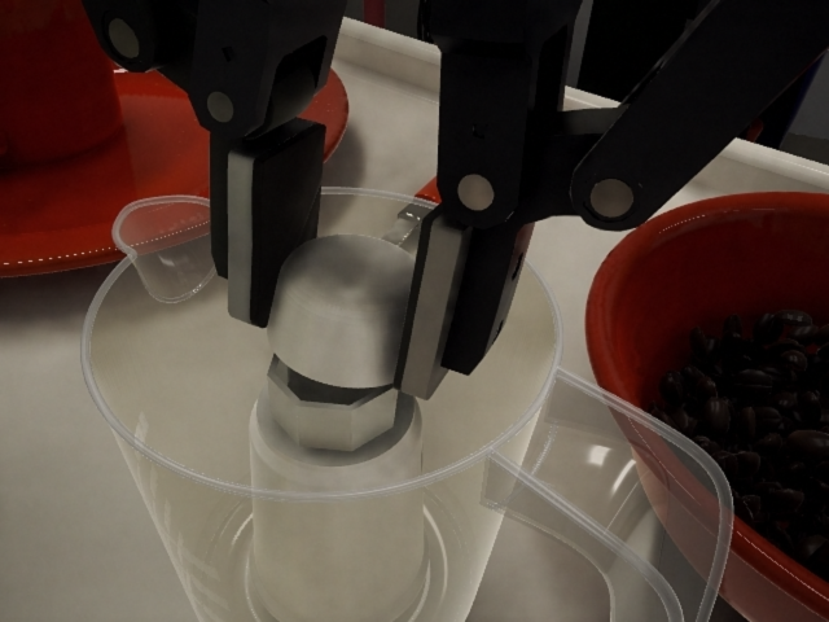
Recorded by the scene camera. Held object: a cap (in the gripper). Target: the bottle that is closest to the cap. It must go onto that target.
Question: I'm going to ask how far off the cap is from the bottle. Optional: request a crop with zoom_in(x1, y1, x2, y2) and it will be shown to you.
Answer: zoom_in(200, 210, 490, 500)
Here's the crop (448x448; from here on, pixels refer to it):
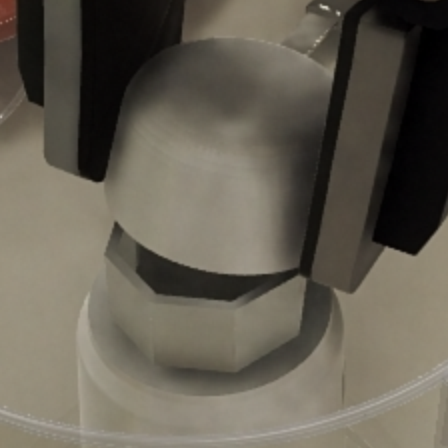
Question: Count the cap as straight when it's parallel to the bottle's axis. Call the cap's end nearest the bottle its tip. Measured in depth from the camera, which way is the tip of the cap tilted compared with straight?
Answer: Toward the camera
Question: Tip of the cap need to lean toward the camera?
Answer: No
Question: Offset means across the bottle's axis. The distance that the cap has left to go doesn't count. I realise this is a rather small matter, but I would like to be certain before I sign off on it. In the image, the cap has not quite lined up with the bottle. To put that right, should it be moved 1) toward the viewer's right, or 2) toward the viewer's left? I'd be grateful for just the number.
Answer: 2
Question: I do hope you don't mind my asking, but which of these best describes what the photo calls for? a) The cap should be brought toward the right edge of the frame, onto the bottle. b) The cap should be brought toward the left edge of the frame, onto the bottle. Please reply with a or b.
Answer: b
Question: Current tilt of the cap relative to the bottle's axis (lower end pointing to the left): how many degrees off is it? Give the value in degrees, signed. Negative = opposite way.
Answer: +7
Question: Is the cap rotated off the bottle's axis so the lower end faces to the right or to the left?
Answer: left
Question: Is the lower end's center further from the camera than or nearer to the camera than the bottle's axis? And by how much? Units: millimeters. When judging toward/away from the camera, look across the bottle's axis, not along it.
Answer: further, 5.4 mm
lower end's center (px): x=231, y=190
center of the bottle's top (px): x=209, y=235
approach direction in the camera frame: [-0.05, 0.77, 0.63]
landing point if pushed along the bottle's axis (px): x=231, y=206
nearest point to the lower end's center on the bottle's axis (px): x=208, y=219
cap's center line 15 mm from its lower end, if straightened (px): x=230, y=96
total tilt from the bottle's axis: 8°
